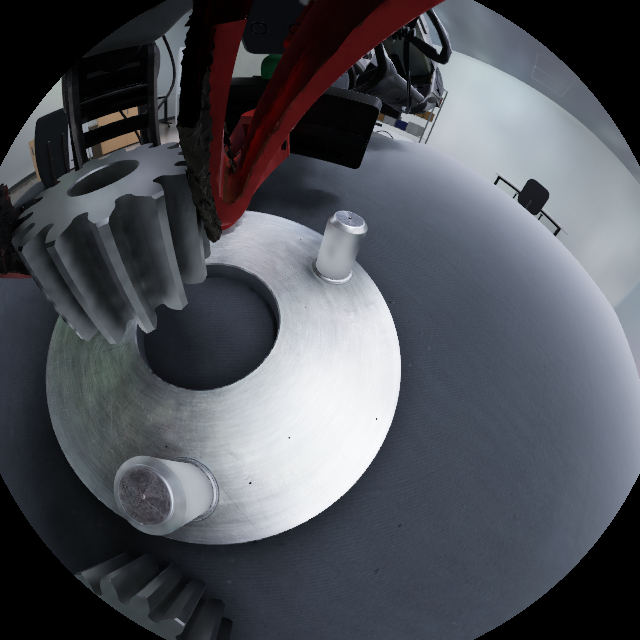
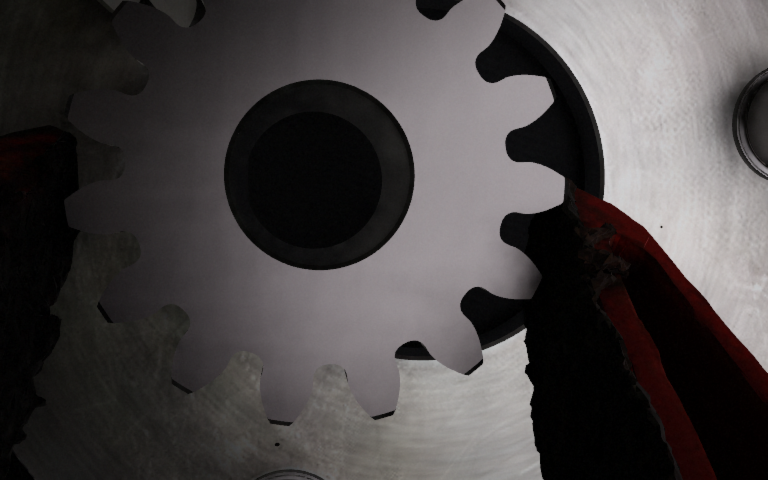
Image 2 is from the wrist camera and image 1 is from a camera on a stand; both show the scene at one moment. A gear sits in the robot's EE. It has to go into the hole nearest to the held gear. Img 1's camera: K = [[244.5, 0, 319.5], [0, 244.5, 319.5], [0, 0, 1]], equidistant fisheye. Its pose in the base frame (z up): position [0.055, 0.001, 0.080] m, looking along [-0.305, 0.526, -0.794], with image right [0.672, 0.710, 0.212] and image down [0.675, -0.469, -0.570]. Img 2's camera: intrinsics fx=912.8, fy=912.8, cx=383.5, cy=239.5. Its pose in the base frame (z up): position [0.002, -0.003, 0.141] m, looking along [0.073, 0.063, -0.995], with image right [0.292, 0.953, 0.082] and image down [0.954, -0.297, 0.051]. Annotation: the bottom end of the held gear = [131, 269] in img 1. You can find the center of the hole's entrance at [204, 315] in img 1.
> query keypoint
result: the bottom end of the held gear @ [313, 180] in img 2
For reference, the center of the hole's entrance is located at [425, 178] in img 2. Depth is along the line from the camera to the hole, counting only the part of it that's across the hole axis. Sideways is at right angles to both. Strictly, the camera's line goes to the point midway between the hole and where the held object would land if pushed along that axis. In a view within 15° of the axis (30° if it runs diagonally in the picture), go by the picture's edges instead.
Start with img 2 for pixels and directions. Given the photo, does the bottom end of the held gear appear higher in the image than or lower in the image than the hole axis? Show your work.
Leading end at [313, 180], hole at [425, 178]
Gap along the axis ≈ 26.9 mm
Pushed straight in, it lands at [312, 183]
Its miss has a component of 4.6 px toward the bottom of the picture
Scale that way ≈ 7.15 px/mm
Offset = 4.6 / 7.15 = 0.6 mm
Final answer: Lower
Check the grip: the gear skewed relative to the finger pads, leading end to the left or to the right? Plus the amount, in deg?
0 deg
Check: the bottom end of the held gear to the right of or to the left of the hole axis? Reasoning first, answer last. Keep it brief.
Leading end at [313, 180], hole at [425, 178]
Gap along the axis ≈ 26.9 mm
Pushed straight in, it lands at [312, 183]
Its miss has a component of 112.9 px to the left
Scale that way ≈ 7.12 px/mm
Offset = 112.9 / 7.12 = 15.9 mm
Final answer: Left
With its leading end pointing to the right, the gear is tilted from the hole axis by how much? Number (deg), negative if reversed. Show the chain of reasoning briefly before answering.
Leading end at [313, 180]
20 mm back along its center line: [318, 176]
If it were straight, that would be at [315, 177]
The difference has a component of 3.4 px to the right
At about 11.35 px/mm, that's 3.4 / 11.35 = 0.3 mm
Its rear end leans asin(0.3 / 20) = 1° that way, so its leading end points to the left
Final answer: -1
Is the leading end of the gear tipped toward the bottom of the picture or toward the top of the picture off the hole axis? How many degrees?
0 deg
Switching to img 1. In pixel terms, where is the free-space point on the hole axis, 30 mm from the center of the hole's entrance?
[187, 243]
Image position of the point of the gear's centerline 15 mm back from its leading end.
[113, 219]
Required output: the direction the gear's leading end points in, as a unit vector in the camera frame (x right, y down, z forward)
[-0.22, 0.58, 0.79]
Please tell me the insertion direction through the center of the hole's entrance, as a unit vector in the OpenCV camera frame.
[-0.21, 0.57, 0.79]
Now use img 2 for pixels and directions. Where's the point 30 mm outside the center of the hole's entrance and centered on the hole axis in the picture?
[461, 174]
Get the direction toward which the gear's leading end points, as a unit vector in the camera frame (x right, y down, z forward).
[-0.10, -0.05, 0.99]
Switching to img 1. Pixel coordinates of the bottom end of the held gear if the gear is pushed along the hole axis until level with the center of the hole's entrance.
[160, 329]
